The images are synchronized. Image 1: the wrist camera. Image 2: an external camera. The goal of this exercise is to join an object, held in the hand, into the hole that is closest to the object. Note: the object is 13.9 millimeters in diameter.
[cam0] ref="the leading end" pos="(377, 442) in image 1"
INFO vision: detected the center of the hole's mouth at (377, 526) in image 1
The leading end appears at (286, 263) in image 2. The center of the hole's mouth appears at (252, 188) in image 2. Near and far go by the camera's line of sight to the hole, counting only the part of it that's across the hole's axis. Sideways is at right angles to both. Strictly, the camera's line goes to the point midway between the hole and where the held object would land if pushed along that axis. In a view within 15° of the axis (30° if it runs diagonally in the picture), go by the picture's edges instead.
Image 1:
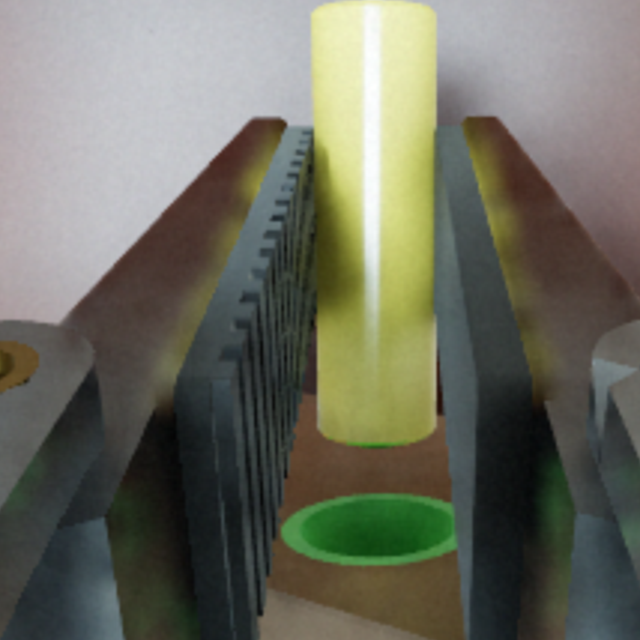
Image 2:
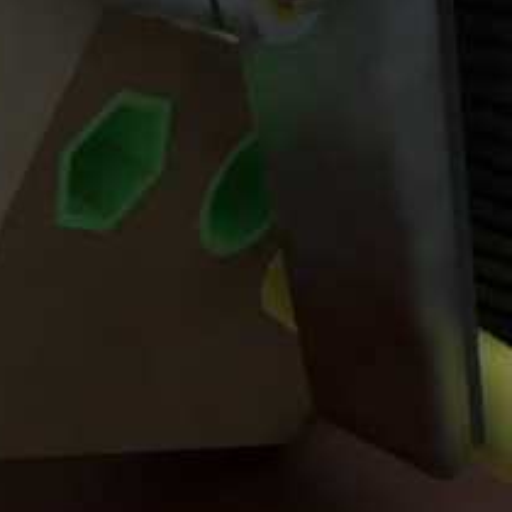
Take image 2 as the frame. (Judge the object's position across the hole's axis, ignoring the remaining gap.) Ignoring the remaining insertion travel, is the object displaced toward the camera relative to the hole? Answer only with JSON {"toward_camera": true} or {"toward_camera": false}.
{"toward_camera": false}
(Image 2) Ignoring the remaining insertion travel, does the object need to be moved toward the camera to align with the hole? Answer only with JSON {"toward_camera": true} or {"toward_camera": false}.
{"toward_camera": true}
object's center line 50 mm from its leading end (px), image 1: (374, 8)
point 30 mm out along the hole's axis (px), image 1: (370, 258)
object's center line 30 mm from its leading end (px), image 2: (469, 387)
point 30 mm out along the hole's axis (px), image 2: (436, 301)
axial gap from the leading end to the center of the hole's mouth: 7 mm
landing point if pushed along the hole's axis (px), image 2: (248, 239)
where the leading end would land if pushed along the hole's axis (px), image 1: (378, 497)
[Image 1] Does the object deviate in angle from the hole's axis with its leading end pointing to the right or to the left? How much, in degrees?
left, 1°
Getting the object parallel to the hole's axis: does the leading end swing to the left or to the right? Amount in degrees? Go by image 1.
right, 1°
